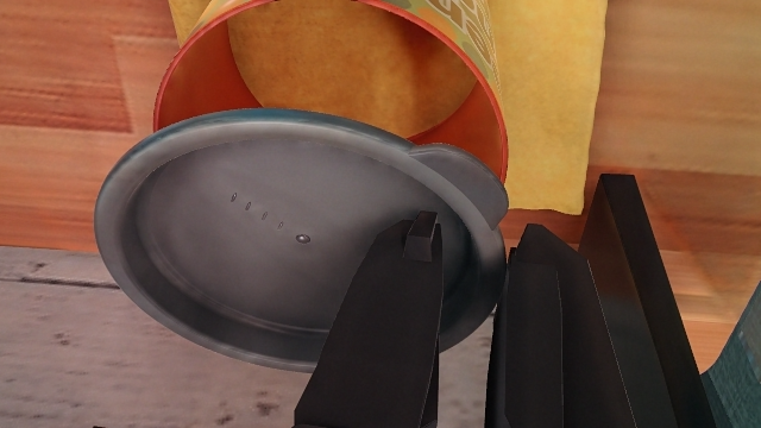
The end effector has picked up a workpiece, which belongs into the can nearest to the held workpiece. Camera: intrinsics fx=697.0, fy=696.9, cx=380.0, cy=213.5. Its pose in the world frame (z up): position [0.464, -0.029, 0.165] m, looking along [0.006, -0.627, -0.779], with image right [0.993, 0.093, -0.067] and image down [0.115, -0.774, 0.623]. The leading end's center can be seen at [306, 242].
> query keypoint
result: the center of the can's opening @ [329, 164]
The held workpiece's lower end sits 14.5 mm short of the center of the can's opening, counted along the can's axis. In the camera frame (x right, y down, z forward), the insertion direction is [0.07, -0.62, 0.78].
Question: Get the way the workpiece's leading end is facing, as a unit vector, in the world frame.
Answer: [-0.01, 0.16, -0.99]
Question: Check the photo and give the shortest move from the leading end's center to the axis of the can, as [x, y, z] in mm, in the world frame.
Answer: [1.8, 6.4, 0.0]
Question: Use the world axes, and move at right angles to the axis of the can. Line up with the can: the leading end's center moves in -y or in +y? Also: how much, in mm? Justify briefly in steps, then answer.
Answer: Move right ≈ 0.9 mm, along [0.99, -0.14, 0.00]
Move away from the camera ≈ -6.5 mm, along [-0.14, -0.99, 0.00]
y: 0.9 × -0.14 + -6.5 × -0.99 = 6.3 mm
Final answer: +y, 6.3 mm
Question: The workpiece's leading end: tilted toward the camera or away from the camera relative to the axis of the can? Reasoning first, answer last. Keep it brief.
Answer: If it were straight, the workpiece would be seen about 42° from end-on
It's seen about 51° from end-on
Its back end leans 51 - 42 = 9° away from the camera, so its leading end points toward the camera
Final answer: toward
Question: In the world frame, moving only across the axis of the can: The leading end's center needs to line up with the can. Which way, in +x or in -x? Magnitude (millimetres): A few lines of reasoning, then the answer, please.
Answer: Move right ≈ 0.9 mm, along [0.99, -0.14, 0.00]
Move away from the camera ≈ -6.5 mm, along [-0.14, -0.99, 0.00]
x: 0.9 × 0.99 + -6.5 × -0.14 = 1.8 mm
Final answer: +x, 1.8 mm
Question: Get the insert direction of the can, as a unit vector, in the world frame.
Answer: [0.00, 0.00, -1.00]
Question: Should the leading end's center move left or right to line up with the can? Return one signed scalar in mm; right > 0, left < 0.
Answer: 0.9
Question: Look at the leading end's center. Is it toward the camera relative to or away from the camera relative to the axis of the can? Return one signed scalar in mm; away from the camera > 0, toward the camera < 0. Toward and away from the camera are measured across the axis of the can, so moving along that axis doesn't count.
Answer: 6.5
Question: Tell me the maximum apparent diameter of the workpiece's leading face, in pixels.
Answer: 336 px
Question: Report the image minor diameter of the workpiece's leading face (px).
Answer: 211 px
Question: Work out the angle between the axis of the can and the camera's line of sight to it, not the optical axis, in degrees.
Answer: 35°
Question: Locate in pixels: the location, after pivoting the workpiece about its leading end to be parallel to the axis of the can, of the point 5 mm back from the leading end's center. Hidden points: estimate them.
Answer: [301, 262]
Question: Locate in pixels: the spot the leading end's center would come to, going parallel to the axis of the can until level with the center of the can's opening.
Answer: [318, 190]
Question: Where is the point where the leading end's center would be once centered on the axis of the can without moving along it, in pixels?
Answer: [318, 214]
